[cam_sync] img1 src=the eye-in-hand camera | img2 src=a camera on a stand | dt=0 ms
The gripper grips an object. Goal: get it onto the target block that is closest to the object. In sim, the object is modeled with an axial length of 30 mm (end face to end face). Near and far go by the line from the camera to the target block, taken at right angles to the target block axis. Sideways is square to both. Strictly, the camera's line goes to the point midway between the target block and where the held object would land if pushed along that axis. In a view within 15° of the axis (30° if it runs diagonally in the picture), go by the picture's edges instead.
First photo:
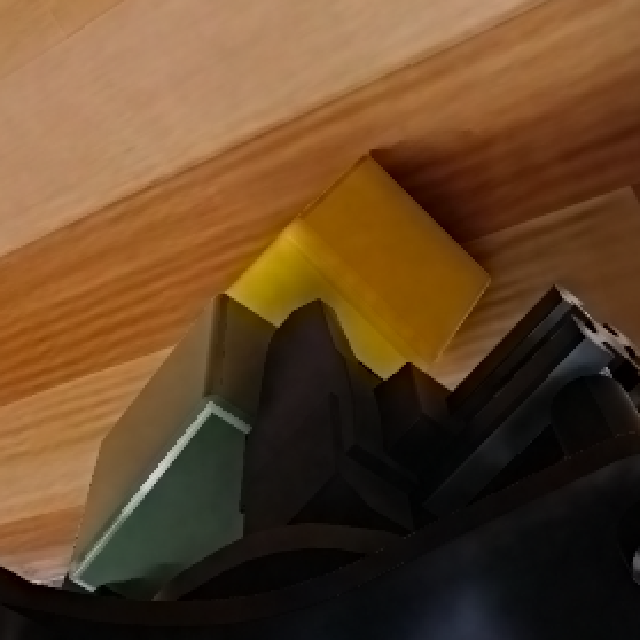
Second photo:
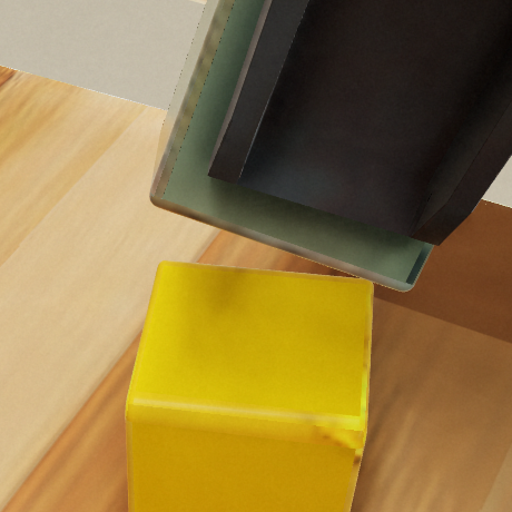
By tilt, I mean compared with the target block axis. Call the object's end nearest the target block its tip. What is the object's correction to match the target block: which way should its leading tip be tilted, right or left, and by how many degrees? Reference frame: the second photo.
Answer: Right, 17 degrees
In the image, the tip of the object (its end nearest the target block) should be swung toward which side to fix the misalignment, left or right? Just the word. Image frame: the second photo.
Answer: right
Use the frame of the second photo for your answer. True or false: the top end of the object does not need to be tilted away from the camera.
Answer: True
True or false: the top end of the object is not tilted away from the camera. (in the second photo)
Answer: False
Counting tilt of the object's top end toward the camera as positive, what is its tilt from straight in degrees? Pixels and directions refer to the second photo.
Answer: -24°
